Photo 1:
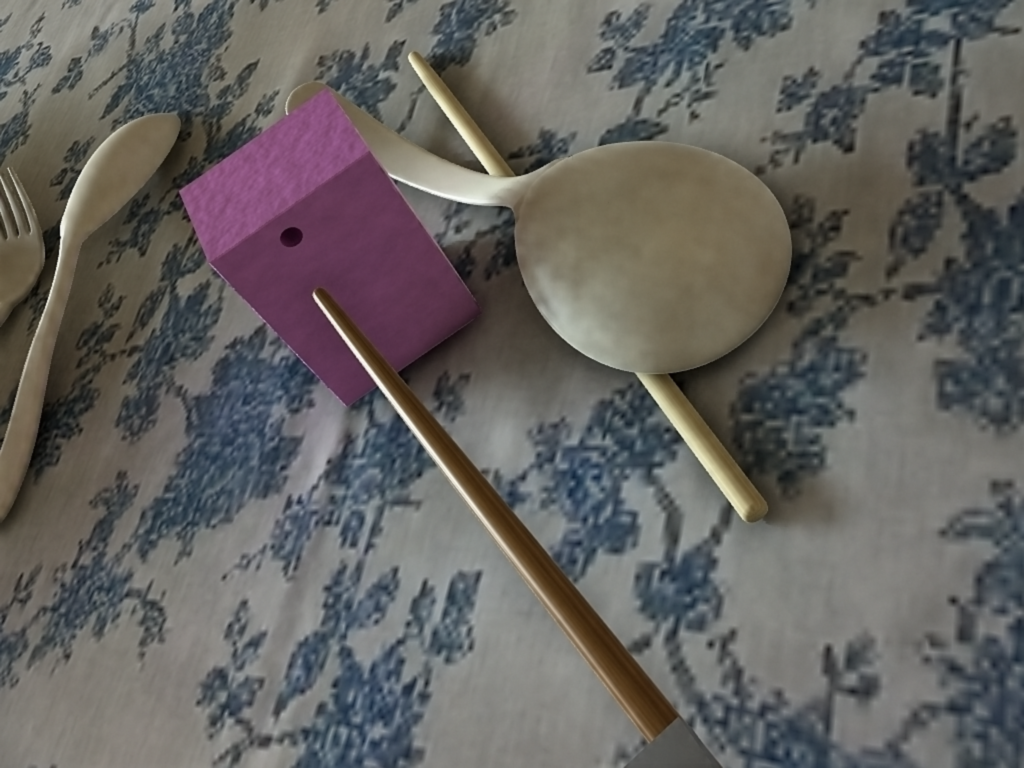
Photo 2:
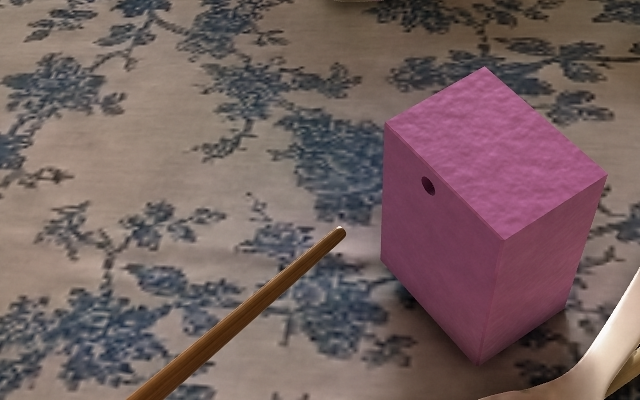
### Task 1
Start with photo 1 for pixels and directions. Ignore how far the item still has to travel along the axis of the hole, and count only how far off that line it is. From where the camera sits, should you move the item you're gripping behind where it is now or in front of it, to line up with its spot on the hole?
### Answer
Behind
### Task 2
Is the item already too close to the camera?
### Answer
Yes
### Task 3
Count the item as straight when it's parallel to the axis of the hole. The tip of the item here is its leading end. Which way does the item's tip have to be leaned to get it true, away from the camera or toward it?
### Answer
Away
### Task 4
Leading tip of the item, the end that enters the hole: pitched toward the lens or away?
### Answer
Toward the lens
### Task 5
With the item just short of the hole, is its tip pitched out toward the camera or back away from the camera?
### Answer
Out toward the camera
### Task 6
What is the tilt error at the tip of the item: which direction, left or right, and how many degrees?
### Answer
Left, 8°
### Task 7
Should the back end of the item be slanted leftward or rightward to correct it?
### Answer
It should be slanted leftward.
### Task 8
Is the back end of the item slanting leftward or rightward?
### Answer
It slants rightward.
